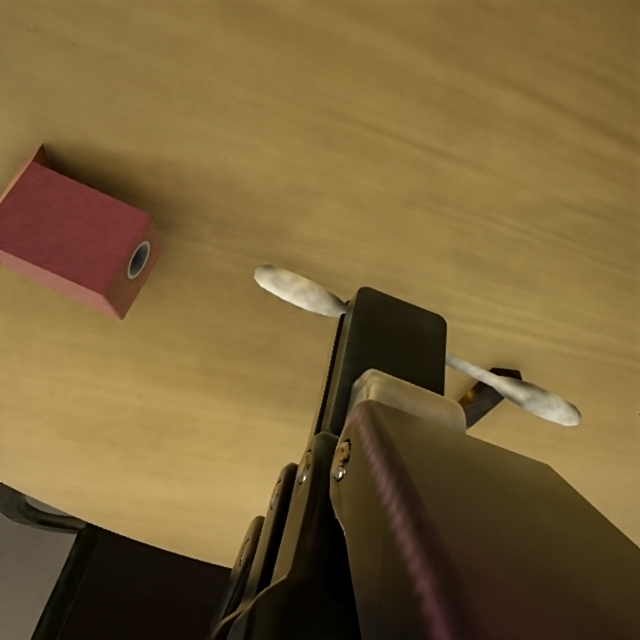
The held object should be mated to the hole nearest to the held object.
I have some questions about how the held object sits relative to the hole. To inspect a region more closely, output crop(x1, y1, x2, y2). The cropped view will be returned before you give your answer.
crop(110, 140, 400, 430)
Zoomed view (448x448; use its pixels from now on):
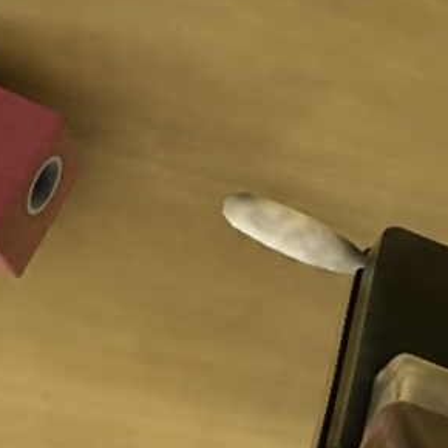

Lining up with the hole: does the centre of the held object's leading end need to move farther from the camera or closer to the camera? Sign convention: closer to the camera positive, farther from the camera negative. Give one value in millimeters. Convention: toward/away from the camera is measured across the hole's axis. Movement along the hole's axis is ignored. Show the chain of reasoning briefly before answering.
Leading end at (224, 201), hole at (44, 185)
Gap along the axis ≈ 25.5 mm
Pushed straight in, it lands at (57, 126)
Its miss has a component of 12.7 px closer to the camera
Scale that way ≈ 2.56 px/mm
Offset = 12.7 / 2.56 = 5.0 mm
Answer: -5.0

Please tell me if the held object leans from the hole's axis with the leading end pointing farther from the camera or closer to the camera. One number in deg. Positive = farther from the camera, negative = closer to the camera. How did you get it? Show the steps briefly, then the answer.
If it were straight, the held object would be seen about 82° from end-on
It's seen about 86° from end-on
Its back end leans 86 - 82 = 4° farther from the camera, so its leading end points closer to the camera
Answer: -4

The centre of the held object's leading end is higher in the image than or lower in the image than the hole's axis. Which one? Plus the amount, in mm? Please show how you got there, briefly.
Leading end at (224, 201), hole at (44, 185)
Gap along the axis ≈ 25.5 mm
Pushed straight in, it lands at (57, 126)
Its miss has a component of 58.9 px up in the image
Scale that way ≈ 6.98 px/mm
Offset = 58.9 / 6.98 = 8.4 mm
Answer: Higher, 8.4 mm

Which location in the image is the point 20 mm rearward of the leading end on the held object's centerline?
(352, 260)

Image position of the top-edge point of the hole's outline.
(55, 161)

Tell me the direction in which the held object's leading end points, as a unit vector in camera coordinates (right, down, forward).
[-0.91, -0.41, -0.09]

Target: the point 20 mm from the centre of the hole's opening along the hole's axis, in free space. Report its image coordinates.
(169, 241)
